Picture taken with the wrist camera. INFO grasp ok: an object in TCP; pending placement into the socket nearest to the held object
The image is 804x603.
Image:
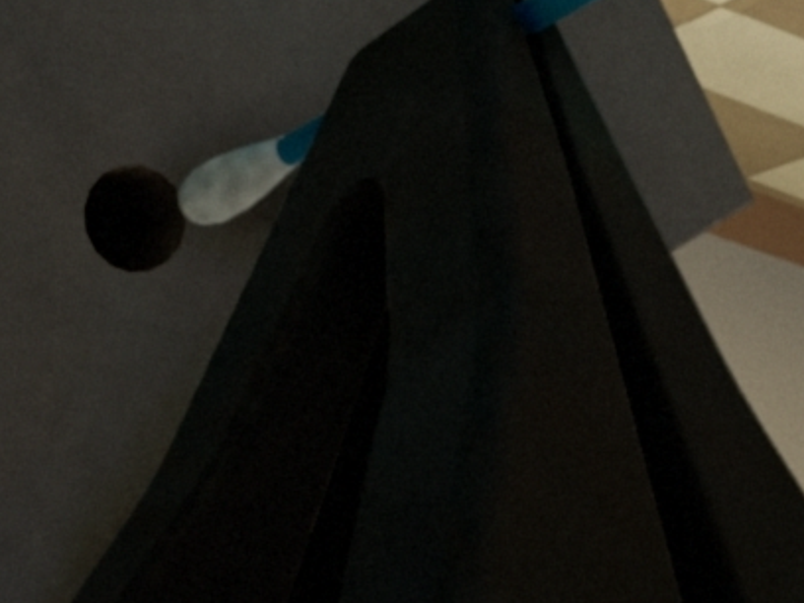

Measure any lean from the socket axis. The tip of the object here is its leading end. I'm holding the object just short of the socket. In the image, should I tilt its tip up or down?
Up

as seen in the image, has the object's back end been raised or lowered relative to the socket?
it's been raised.

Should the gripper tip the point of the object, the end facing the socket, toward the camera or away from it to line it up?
Away from it
